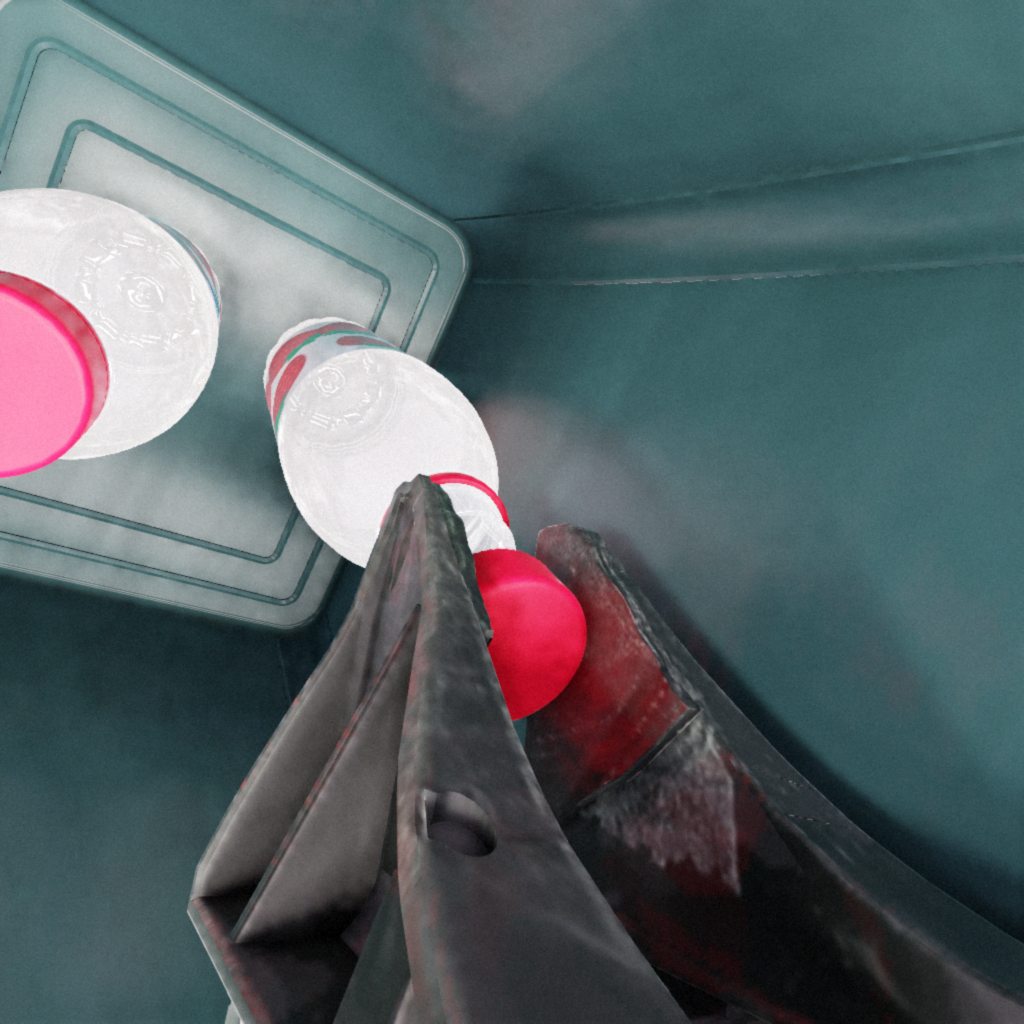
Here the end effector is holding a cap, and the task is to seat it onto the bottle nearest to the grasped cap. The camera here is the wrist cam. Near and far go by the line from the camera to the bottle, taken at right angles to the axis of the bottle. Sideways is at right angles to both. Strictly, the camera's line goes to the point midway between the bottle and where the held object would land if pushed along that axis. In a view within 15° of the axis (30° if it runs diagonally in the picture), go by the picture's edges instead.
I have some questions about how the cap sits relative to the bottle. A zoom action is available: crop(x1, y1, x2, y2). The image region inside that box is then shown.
crop(370, 470, 630, 730)
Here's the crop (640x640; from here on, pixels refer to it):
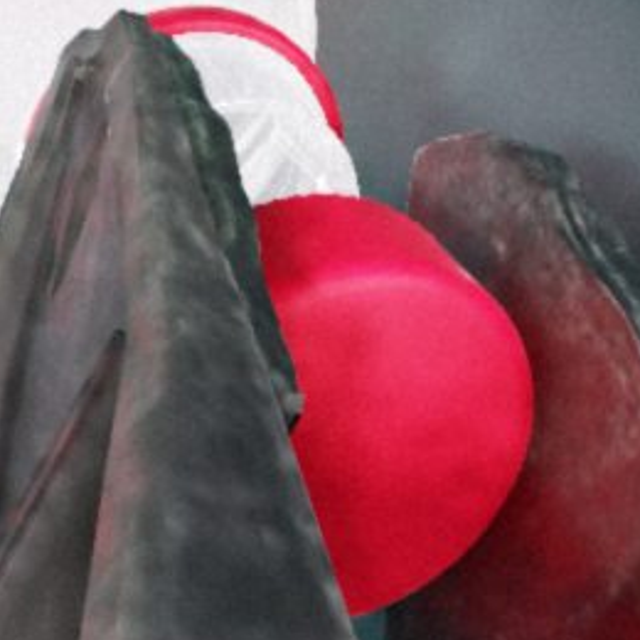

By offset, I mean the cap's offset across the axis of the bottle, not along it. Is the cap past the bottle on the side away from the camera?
Yes

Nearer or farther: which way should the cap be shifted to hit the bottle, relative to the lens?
Nearer

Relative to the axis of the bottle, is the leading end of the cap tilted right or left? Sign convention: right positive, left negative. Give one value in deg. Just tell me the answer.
-1

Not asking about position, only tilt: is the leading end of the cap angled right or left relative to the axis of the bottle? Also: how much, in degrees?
left, 1 deg
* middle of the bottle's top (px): (232, 227)
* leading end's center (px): (294, 370)
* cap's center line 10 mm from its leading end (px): (340, 432)
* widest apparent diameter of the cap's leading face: 389 px
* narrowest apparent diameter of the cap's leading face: 315 px
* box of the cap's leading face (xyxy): [105, 191, 466, 538]
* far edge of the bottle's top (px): (299, 321)
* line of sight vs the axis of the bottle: 31 deg
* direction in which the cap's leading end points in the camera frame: [-0.38, -0.33, 0.86]
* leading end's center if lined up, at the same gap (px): (290, 305)
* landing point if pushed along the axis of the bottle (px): (235, 287)
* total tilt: 1 deg
